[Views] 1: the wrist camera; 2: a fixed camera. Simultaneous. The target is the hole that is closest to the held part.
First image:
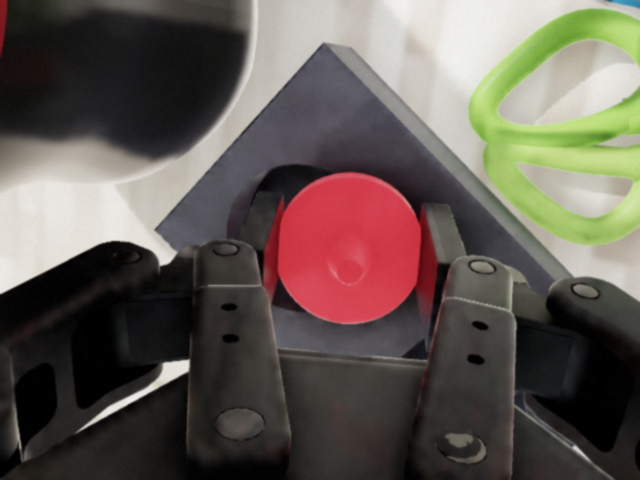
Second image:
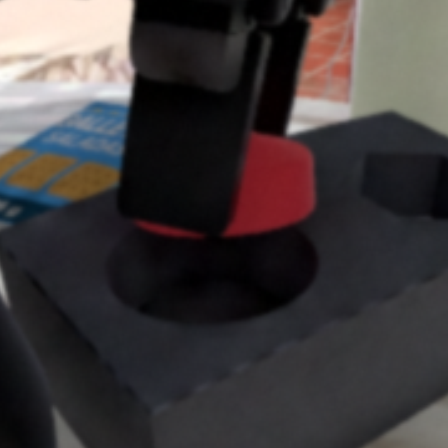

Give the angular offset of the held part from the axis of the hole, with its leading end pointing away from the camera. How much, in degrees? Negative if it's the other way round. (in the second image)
-11
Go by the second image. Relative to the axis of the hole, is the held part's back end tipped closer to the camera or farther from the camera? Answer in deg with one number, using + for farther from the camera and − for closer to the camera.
+11
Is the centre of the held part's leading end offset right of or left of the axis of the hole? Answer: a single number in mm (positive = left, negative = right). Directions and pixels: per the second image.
-2.7
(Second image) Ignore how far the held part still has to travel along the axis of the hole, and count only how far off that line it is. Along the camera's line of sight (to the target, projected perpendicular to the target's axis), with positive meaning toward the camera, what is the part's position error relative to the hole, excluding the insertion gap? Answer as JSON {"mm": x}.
{"mm": -15.0}
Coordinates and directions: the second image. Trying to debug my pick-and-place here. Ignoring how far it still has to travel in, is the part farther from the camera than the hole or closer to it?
Farther
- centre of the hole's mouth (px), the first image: (298, 240)
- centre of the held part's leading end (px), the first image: (348, 244)
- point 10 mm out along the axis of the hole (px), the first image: (289, 249)
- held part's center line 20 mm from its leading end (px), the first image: (349, 259)
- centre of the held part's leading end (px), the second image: (223, 206)
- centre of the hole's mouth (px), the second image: (211, 258)
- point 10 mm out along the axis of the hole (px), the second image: (210, 216)
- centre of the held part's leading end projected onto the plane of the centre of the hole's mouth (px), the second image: (223, 222)
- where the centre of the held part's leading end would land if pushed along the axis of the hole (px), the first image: (351, 241)
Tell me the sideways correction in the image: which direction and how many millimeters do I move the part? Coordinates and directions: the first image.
Left, 15.2 mm
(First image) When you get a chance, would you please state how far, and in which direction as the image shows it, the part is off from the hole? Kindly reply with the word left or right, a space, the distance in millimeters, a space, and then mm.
right 15.2 mm
